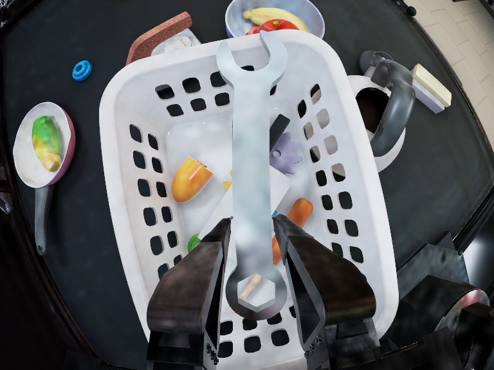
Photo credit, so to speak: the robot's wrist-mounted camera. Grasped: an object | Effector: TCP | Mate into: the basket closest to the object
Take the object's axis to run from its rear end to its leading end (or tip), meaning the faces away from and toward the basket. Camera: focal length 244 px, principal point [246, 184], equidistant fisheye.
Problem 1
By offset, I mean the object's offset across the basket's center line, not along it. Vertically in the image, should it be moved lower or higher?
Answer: Lower

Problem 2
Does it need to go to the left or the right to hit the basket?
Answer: left
